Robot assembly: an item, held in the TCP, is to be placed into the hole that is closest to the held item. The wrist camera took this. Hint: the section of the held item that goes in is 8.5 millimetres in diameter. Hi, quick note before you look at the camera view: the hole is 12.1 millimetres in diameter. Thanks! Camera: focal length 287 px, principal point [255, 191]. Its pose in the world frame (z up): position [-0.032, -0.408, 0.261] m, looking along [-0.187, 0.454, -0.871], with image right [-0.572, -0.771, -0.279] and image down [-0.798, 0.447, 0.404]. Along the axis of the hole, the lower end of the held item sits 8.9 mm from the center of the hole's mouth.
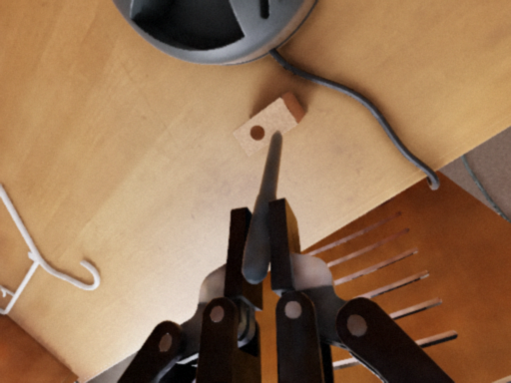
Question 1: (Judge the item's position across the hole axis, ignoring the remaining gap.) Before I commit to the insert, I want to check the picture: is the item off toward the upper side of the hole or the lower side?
It's off toward the upper side in the picture.
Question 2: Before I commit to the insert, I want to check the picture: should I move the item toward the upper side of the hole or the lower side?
Move it toward the lower side in the picture.
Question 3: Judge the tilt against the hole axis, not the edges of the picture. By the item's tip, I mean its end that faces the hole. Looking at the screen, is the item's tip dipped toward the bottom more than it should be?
No
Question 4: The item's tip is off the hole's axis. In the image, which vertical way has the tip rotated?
Up
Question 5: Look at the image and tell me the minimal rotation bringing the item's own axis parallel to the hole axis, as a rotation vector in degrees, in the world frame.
[-3, 11, 0]
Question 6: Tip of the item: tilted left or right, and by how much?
Left by 9°
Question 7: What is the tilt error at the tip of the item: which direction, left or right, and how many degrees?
Left, 9°
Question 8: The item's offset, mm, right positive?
18.6 mm
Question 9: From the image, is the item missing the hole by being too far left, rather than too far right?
No
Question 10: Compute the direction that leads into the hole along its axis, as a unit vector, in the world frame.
[0.00, 0.00, -1.00]
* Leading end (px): [278, 131]
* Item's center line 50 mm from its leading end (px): [273, 160]
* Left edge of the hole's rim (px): [249, 132]
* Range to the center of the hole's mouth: 23.2 cm
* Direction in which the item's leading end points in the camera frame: [0.13, -0.53, 0.84]
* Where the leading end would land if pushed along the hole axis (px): [280, 128]
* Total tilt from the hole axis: 11°
